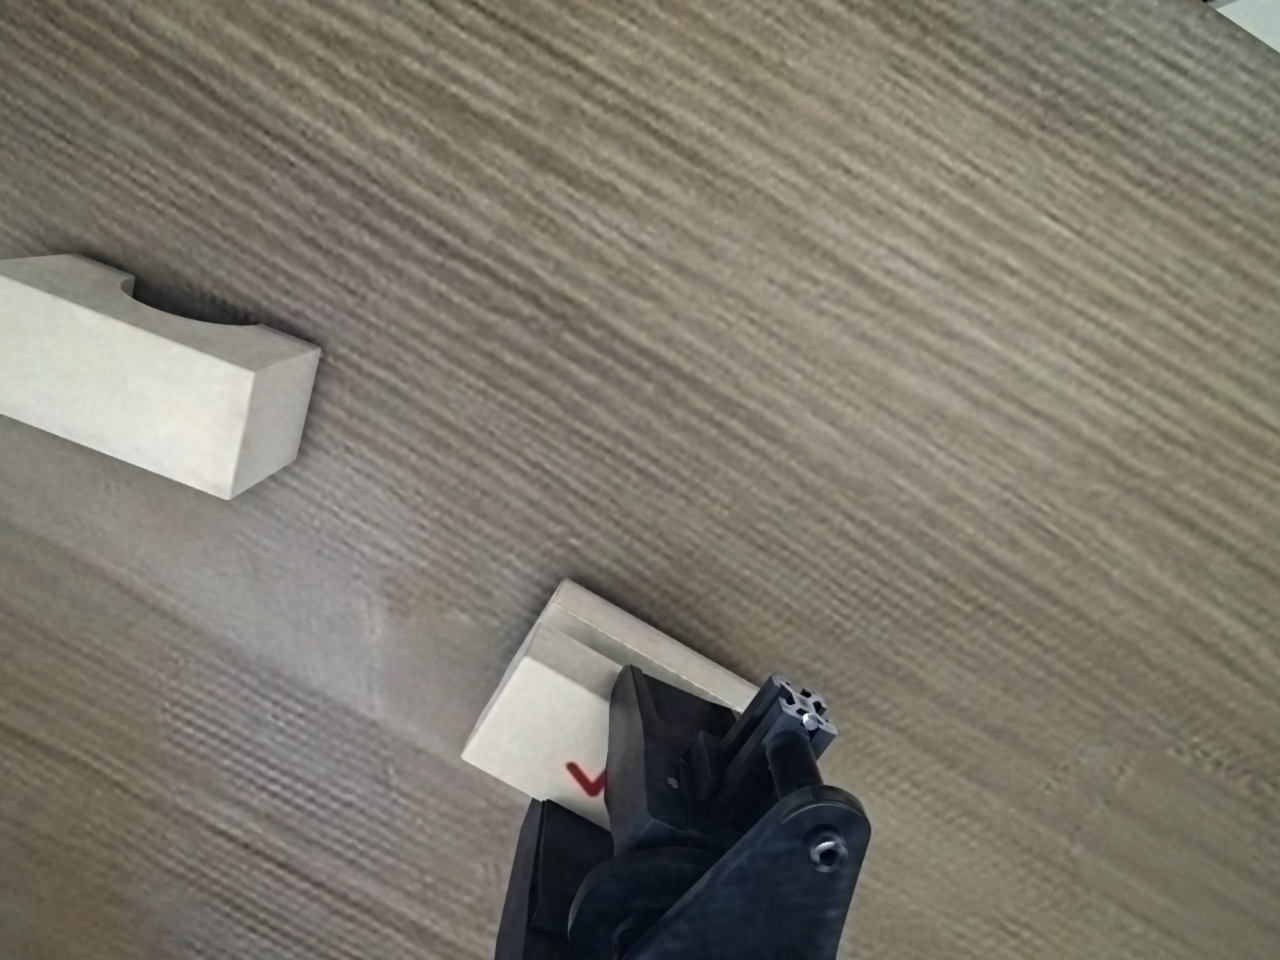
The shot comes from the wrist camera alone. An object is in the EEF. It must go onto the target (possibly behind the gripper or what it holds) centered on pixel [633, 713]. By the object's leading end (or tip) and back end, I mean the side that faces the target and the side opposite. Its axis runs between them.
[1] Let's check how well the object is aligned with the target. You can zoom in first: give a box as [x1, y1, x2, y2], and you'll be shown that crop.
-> [350, 440, 870, 960]
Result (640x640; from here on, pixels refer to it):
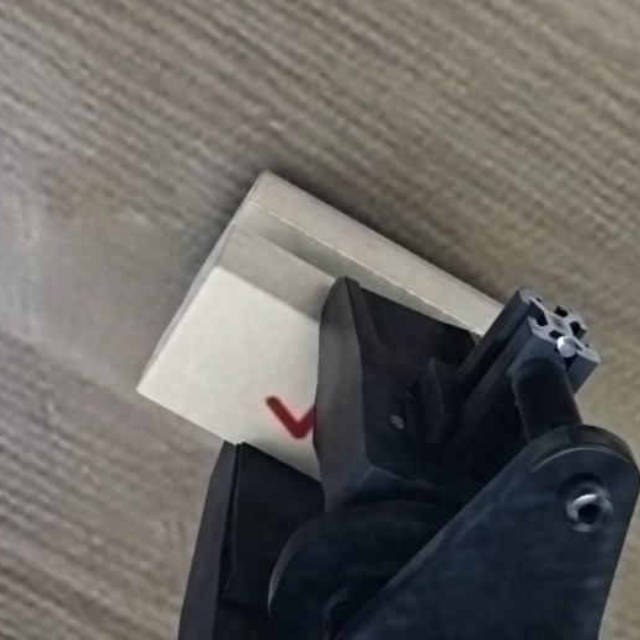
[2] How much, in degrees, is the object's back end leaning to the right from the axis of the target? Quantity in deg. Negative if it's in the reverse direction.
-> 1
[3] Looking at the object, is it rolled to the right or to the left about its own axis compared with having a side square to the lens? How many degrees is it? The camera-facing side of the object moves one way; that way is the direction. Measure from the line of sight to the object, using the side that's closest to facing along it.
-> 20 degrees right
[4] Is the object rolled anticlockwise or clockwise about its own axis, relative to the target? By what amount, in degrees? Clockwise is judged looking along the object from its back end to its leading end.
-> 0 degrees
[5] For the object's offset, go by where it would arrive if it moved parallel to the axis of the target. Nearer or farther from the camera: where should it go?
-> farther
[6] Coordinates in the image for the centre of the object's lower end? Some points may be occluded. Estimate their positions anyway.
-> (342, 363)
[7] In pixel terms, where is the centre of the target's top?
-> (349, 337)
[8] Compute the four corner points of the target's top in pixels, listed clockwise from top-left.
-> (246, 196), (529, 359), (445, 468), (174, 316)
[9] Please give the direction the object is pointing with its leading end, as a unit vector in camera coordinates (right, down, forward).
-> [0.11, -0.33, 0.94]
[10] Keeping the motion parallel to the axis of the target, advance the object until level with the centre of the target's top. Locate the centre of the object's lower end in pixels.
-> (351, 324)
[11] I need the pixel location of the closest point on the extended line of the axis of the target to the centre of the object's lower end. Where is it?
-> (340, 377)
